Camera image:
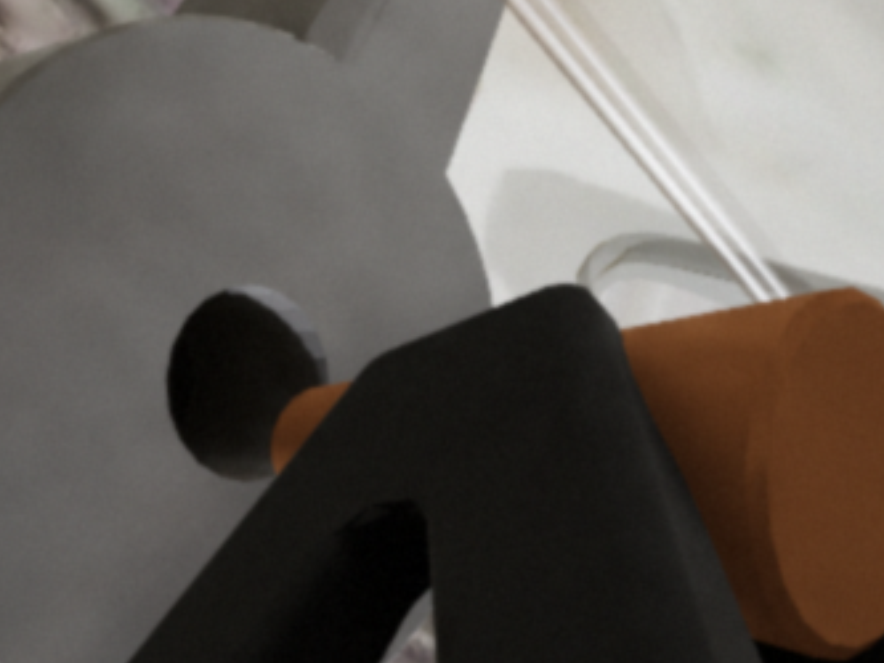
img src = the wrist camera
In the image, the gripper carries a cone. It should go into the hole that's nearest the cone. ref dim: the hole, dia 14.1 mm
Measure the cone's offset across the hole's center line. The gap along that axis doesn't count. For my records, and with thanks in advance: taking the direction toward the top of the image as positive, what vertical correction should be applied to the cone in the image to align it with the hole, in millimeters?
+4.2 mm
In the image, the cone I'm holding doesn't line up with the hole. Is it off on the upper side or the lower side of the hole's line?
lower
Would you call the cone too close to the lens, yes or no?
Yes
